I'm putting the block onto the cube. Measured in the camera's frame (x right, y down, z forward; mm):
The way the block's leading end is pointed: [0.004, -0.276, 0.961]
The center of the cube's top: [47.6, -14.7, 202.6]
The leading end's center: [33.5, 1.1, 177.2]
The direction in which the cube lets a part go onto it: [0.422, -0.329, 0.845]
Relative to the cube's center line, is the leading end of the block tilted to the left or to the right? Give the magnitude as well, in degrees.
24.6° left
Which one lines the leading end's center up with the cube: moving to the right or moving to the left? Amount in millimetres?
0.5 mm right
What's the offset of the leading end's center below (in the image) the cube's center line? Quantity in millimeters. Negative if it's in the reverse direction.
5.5
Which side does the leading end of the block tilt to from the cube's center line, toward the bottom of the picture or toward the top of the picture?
Down
